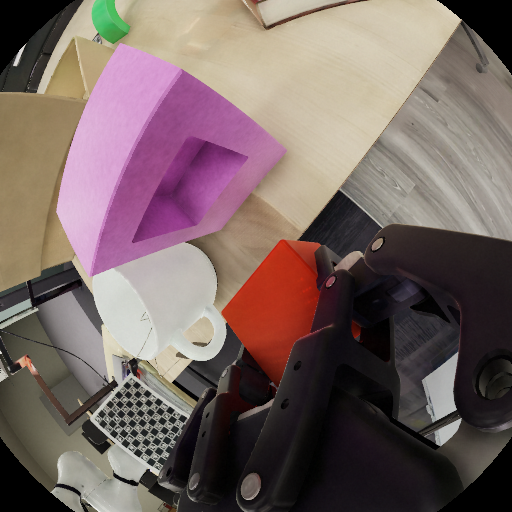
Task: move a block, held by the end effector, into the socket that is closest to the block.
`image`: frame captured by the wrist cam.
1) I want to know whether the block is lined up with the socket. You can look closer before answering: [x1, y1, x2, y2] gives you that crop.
[60, 90, 340, 370]
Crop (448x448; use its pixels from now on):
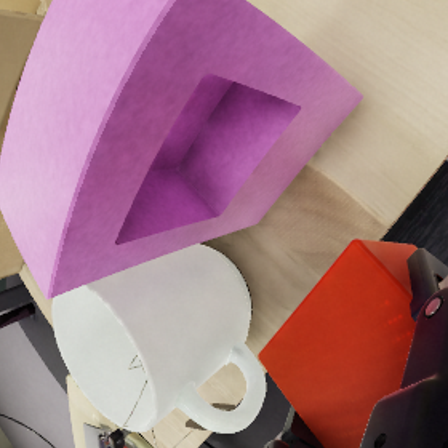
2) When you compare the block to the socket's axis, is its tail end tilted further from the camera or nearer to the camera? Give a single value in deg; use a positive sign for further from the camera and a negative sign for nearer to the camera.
-20
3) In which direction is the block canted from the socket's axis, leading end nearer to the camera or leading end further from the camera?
Further
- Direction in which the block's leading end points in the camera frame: [-0.60, -0.70, 0.39]
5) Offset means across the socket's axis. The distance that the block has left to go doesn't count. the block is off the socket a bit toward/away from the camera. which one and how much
away, 25.1 mm
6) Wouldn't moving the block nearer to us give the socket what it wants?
Yes
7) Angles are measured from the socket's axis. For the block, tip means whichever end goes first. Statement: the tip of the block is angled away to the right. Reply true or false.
true
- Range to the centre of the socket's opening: 10.8 cm
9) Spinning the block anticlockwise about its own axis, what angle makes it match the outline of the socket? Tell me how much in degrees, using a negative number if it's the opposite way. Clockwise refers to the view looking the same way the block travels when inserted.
1
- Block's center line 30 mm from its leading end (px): (397, 359)
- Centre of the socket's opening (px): (213, 166)
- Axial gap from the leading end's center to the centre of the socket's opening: 55.1 mm
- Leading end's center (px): (340, 294)
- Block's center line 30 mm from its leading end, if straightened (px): (398, 353)
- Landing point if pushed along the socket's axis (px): (235, 186)
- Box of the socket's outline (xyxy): [112, 72, 302, 246]
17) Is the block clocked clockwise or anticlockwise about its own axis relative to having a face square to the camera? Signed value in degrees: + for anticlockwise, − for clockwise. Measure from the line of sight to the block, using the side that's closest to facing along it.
25
